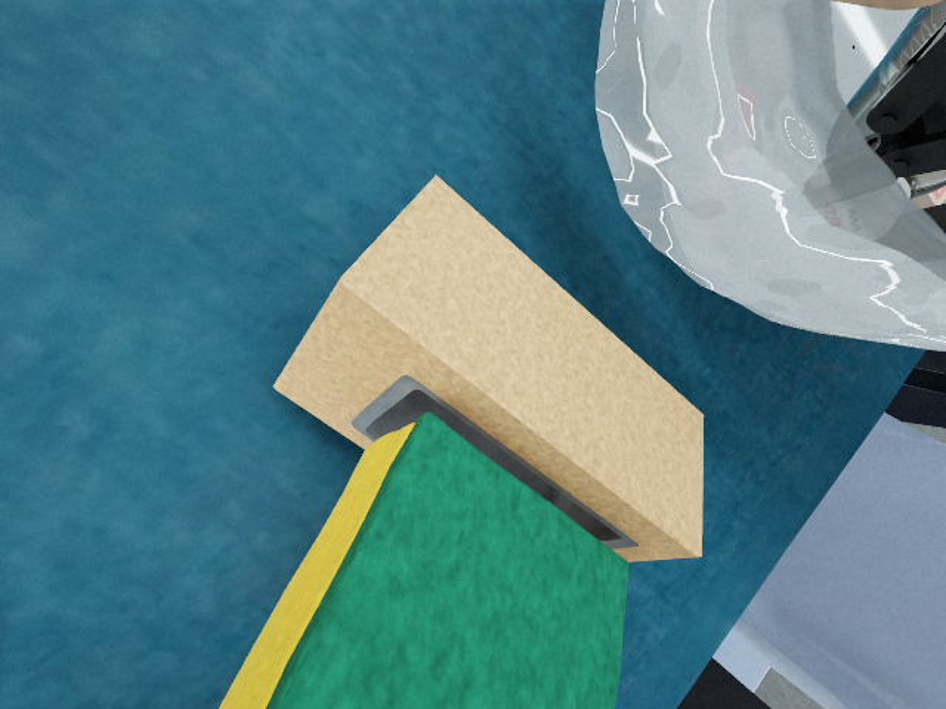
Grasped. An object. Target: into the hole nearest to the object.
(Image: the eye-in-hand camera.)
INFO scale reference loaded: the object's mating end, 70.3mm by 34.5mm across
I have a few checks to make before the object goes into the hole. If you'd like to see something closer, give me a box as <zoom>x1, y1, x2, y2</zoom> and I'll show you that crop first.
<zoom>250, 219, 740, 709</zoom>
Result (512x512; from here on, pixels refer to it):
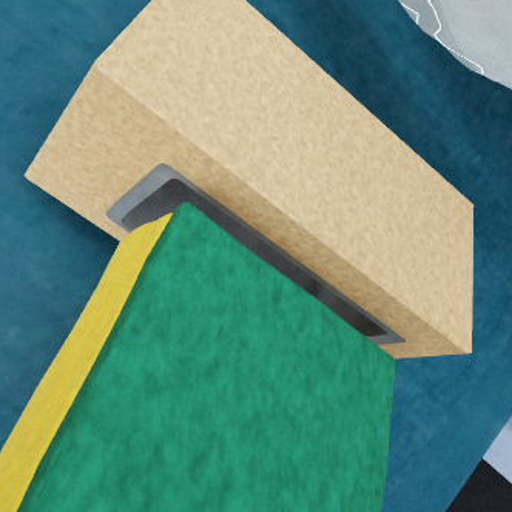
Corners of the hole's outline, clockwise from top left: [116, 220], [175, 175], [390, 334], [299, 345]
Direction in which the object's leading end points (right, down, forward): [0.33, -0.69, 0.64]
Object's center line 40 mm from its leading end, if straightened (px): [196, 470]
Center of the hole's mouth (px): [248, 275]
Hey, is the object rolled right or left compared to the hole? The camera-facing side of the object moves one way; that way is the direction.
Right
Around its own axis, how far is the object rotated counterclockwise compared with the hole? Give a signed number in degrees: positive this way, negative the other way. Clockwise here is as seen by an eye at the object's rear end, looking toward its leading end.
-2.9
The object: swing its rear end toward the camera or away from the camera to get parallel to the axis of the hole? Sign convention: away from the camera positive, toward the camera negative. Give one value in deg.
+0.1
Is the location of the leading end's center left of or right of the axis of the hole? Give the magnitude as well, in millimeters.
Right, 3.8 mm
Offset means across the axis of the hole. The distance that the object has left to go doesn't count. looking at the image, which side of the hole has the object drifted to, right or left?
right
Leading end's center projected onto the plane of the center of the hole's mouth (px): [264, 270]
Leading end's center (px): [257, 292]
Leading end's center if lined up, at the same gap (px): [240, 296]
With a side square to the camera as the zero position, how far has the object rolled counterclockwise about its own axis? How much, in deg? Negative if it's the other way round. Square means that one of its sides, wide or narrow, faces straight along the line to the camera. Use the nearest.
-33.1
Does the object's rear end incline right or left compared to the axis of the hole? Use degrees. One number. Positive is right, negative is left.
+0.7
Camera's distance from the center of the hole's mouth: 13.3 cm
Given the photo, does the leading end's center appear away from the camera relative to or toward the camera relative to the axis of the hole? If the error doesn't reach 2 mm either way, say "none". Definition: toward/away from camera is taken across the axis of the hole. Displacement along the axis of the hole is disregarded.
Toward
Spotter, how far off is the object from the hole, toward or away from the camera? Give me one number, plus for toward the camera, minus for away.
+6.3 mm
